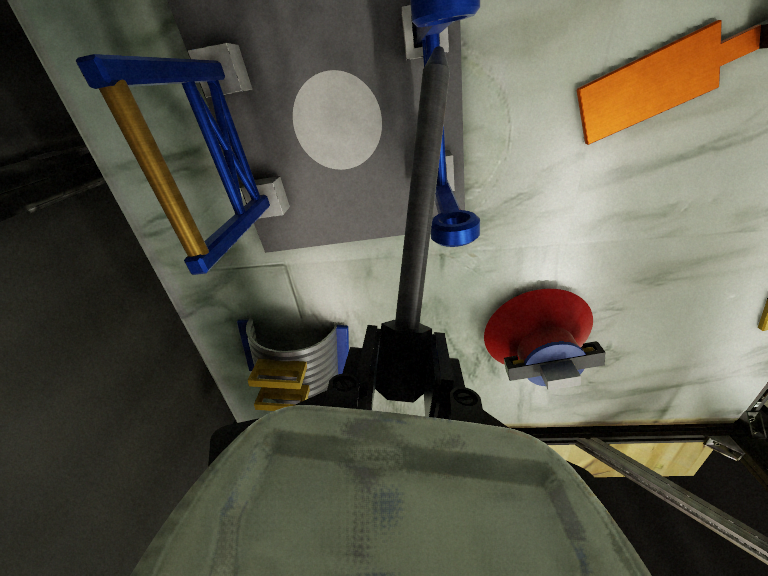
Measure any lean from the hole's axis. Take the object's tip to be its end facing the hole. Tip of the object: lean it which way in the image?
Left
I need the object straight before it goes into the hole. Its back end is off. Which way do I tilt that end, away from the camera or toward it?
Away from the camera.
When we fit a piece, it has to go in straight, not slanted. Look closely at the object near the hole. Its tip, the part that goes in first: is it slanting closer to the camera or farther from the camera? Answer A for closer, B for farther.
B
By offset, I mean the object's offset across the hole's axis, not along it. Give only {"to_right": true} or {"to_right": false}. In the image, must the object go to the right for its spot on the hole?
{"to_right": true}
